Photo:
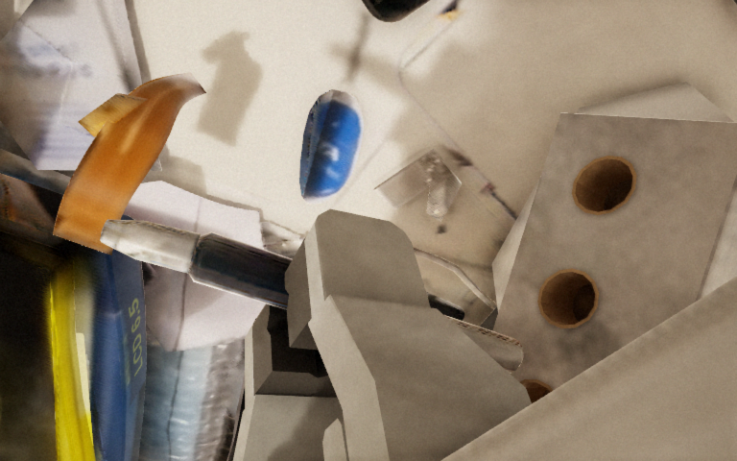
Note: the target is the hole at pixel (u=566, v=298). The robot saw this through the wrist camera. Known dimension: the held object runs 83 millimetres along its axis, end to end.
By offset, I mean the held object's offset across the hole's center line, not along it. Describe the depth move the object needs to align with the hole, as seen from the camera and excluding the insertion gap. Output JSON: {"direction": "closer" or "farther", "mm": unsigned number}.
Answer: {"direction": "closer", "mm": 3.8}
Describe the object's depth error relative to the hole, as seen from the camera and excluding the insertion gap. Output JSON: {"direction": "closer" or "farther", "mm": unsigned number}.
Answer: {"direction": "farther", "mm": 3.8}
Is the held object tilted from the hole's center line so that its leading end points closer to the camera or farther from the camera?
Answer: Closer
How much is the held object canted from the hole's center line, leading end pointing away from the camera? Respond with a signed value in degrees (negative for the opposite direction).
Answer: -24.0
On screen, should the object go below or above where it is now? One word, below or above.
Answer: above
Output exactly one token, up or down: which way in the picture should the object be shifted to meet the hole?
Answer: up
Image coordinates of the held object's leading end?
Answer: (514,357)
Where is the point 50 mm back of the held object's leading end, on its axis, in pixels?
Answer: (293,288)
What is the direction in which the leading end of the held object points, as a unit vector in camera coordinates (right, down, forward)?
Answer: [0.90, 0.33, 0.30]
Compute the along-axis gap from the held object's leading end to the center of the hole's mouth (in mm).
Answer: 14.3 mm
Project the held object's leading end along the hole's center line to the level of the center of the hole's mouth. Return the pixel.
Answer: (546,358)
